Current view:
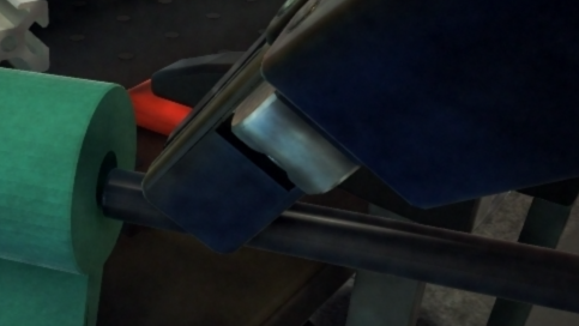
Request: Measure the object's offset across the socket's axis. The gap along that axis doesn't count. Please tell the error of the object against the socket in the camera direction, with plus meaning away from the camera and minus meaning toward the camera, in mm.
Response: -1.3 mm
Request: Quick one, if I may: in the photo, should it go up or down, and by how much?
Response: Up, 2.1 mm
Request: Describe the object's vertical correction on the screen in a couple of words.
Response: Move it up
